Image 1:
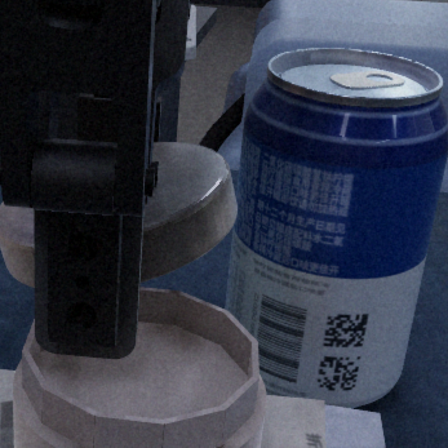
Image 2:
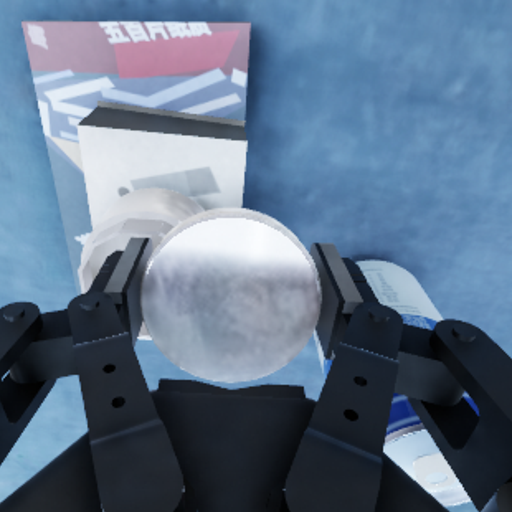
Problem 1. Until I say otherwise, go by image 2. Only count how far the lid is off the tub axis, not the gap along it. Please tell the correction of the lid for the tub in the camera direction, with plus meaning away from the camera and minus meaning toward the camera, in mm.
+13.8 mm

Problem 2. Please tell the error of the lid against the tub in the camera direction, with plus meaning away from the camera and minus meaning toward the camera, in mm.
-13.8 mm

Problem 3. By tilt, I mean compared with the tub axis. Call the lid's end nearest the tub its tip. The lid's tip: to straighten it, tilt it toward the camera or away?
Toward, by 15°.

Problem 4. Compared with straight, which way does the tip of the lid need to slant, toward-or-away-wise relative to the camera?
Toward the camera

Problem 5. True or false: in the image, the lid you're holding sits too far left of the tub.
False

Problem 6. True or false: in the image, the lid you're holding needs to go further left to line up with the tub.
True

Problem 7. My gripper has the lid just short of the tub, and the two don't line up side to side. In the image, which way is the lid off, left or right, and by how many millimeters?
Right, 30.7 mm

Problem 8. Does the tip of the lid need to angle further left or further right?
Further left

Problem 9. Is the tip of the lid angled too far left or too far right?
Too far right

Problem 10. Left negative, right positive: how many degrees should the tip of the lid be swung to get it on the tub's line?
-2°
